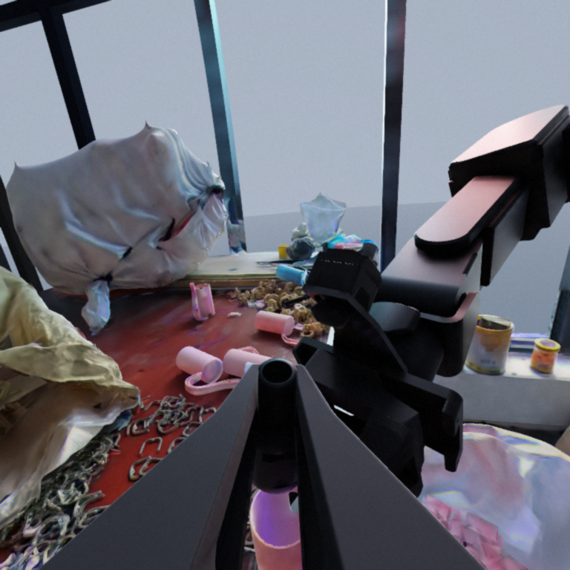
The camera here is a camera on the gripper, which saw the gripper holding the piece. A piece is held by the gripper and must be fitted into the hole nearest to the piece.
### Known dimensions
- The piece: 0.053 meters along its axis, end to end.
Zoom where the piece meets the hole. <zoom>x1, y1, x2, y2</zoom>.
<zoom>140, 280, 430, 570</zoom>
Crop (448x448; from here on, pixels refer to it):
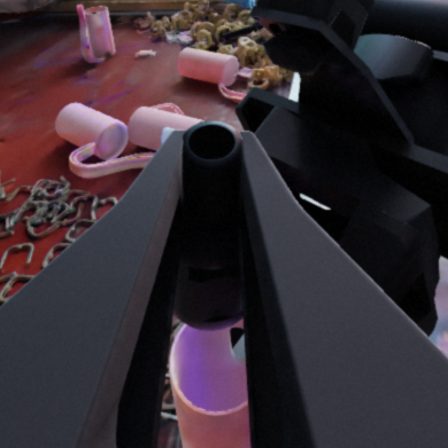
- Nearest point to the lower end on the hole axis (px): x=210, y=283
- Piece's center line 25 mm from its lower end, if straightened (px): x=202, y=207
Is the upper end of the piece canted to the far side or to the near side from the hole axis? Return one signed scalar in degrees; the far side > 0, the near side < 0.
-10.9
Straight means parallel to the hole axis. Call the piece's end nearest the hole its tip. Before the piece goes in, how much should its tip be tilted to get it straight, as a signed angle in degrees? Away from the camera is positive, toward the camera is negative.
-10.9°
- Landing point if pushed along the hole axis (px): x=220, y=349
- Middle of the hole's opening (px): x=220, y=355
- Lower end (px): x=211, y=277
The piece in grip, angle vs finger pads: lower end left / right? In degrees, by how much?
Right, 0.3°
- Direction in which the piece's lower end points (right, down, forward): [-0.02, 0.88, 0.48]
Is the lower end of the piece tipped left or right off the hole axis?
Left
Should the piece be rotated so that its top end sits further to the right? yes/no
no
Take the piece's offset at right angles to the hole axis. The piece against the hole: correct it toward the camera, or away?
toward the camera
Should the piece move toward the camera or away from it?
toward
